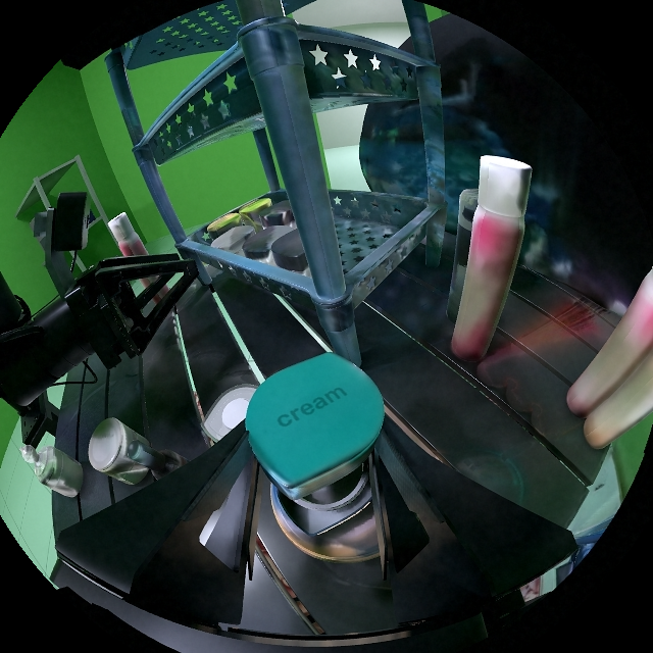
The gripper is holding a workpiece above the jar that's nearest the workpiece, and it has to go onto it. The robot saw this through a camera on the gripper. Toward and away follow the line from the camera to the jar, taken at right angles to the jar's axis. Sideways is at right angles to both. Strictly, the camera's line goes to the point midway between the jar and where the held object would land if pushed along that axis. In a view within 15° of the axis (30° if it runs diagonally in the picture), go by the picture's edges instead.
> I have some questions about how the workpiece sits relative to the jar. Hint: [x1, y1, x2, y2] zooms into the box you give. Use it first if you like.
[210, 310, 490, 590]
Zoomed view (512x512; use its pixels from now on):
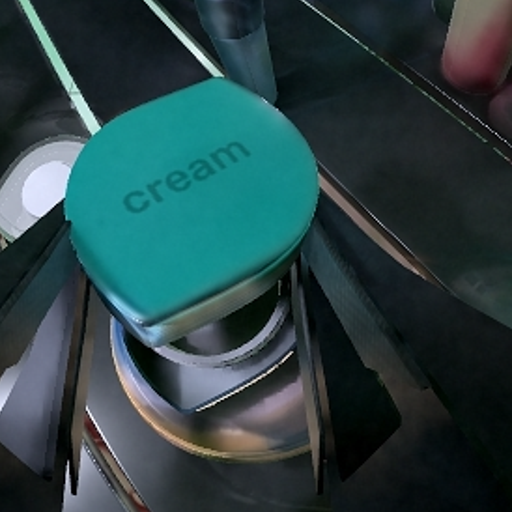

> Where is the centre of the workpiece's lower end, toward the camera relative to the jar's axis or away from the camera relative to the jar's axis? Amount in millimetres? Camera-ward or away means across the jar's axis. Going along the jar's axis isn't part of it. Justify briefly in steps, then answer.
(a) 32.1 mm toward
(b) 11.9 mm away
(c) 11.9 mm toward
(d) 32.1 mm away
Lower end at [192, 216], jar at [204, 283]
Gap along the axis ≈ 6.7 mm
Pushed straight on, it lands at [199, 227]
Its miss has a component of 49.9 px away from the camera
Scale that way ≈ 4.19 px/mm
Offset = 49.9 / 4.19 = 11.9 mm
Answer: b

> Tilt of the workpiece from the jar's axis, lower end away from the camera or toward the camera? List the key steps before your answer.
Lower end at [192, 216]
10 mm back along its center line: [191, 190]
If it were straight, that would be at [181, 197]
The difference has a component of 2.0 px away from the camera
At about 4.46 px/mm, that's 2.0 / 4.46 = 0.4 mm
Its rear end leans asin(0.4 / 10) = 2° that way, so its lower end points toward the camera
Answer: Toward

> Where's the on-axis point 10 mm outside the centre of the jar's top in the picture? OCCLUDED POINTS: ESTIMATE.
[193, 272]

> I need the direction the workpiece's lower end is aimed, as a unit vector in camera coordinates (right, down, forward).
[0.00, 0.81, 0.59]
